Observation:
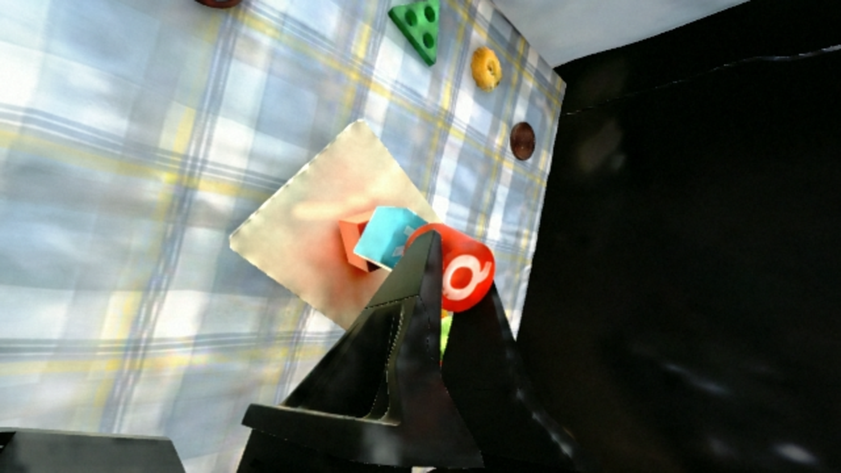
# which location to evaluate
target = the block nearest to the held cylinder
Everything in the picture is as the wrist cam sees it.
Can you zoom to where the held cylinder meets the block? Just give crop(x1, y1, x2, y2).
crop(280, 140, 470, 330)
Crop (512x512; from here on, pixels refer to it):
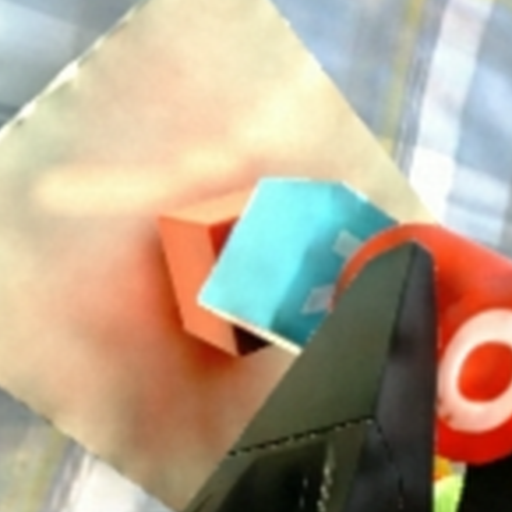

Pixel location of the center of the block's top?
x=362, y=289

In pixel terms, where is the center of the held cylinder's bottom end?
x=404, y=304

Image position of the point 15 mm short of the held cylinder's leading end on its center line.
x=450, y=337

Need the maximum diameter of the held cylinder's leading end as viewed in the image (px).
173

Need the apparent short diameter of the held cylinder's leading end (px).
138

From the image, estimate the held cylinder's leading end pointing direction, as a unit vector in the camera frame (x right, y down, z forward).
[-0.46, -0.30, 0.84]

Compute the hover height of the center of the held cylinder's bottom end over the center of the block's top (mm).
8.0

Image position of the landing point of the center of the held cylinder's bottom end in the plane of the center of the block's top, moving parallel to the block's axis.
x=378, y=297

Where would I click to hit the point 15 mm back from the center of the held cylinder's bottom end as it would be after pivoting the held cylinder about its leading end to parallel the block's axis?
x=461, y=319

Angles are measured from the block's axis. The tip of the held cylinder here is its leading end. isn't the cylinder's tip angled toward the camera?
no

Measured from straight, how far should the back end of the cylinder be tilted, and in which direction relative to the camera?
4°, away from the camera

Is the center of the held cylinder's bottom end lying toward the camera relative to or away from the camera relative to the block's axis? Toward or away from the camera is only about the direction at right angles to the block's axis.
away

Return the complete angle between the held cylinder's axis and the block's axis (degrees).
13
